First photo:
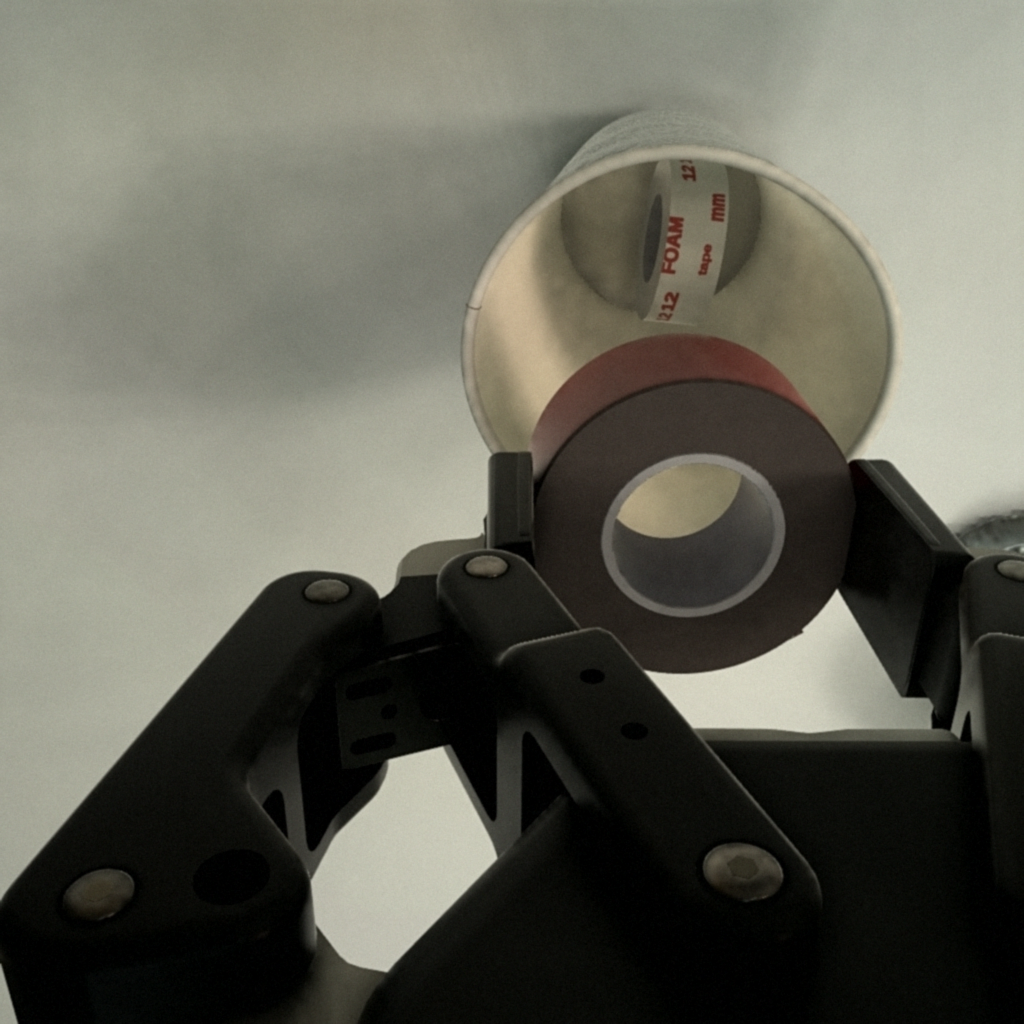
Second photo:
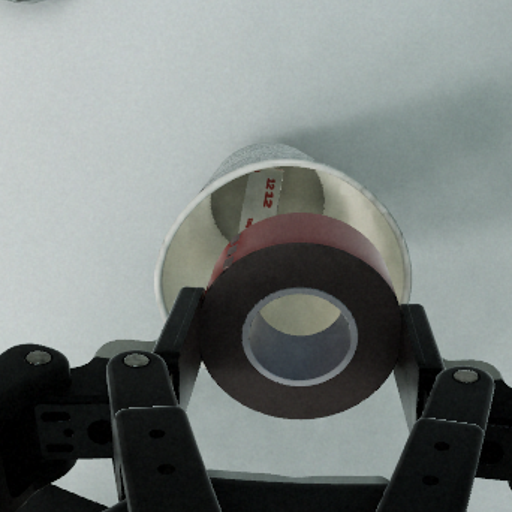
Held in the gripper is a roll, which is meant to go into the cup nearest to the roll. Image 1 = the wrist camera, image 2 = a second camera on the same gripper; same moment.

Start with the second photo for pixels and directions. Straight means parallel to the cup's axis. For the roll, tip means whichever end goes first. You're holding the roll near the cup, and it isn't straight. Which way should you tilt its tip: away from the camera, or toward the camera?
away
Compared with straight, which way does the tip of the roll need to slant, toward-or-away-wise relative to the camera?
Away from the camera
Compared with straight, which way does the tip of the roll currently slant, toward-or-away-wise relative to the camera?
Toward the camera
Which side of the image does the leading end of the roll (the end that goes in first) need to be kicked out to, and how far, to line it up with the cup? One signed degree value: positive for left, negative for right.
7°
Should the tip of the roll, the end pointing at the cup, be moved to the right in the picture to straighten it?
No
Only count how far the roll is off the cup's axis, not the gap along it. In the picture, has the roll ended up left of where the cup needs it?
No
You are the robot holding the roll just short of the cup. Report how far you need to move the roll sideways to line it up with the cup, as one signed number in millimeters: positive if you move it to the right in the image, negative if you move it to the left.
-3.5 mm
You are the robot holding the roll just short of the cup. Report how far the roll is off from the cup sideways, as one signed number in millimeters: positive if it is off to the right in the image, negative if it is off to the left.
+3.5 mm
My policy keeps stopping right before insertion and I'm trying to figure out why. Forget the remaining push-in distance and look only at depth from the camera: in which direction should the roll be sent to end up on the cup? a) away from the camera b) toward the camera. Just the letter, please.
a
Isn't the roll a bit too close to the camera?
Yes
